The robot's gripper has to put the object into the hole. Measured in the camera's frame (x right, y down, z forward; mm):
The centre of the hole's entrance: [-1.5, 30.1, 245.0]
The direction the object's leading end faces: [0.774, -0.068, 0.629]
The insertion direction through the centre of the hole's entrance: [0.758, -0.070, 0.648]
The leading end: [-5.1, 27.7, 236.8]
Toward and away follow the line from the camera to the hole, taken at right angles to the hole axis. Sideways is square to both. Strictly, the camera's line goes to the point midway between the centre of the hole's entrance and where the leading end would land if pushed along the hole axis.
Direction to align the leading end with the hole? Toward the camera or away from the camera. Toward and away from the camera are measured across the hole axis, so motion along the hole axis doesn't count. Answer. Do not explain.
away

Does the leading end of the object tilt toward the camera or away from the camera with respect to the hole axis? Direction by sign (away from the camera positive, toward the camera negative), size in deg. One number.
-1

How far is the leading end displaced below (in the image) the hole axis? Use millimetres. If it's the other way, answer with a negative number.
-2.1

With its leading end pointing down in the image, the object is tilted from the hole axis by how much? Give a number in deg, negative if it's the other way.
0
